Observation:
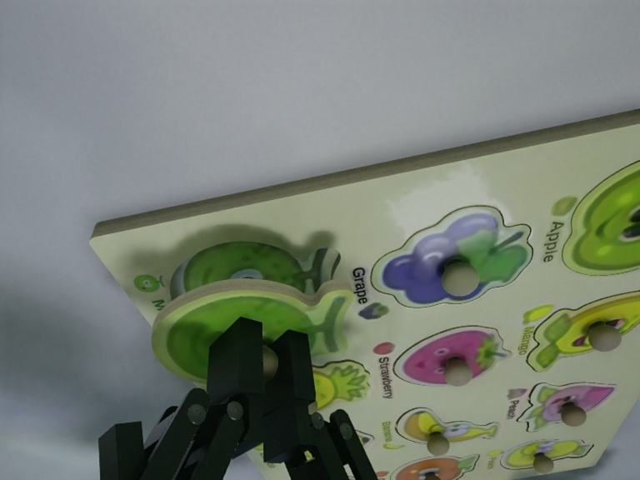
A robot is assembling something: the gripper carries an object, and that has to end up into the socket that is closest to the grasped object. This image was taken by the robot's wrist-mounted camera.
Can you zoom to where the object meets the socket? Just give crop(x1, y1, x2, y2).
crop(70, 40, 450, 420)
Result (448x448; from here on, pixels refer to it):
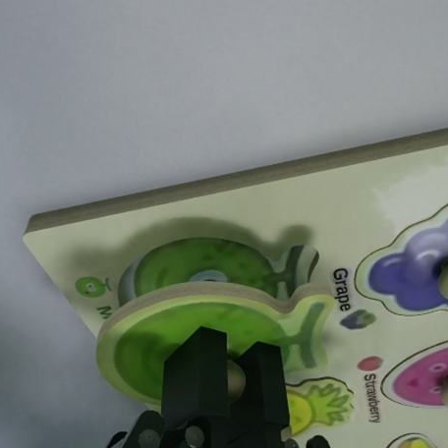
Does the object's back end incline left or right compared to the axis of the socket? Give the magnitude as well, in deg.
right, 3.8°
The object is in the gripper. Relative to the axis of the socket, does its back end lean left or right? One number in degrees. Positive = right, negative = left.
3.8
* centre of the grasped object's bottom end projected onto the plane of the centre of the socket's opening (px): (224, 271)
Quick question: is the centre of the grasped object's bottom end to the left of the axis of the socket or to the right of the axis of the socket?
left
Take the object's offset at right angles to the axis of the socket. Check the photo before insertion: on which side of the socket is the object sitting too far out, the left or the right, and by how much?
The left, 0.6 mm
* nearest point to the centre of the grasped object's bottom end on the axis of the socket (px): (227, 365)
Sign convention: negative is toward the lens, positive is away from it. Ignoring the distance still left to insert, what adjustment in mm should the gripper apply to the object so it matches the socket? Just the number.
12.4
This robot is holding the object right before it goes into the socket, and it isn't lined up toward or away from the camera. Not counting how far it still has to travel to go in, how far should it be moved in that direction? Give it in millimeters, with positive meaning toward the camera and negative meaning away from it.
-12.4 mm
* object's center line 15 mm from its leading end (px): (230, 392)
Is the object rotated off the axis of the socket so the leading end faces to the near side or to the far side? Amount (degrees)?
near side, 3.8°
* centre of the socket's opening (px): (226, 298)
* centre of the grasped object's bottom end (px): (225, 339)
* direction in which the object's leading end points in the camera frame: [-0.17, -0.73, 0.66]
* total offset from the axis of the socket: 12.4 mm
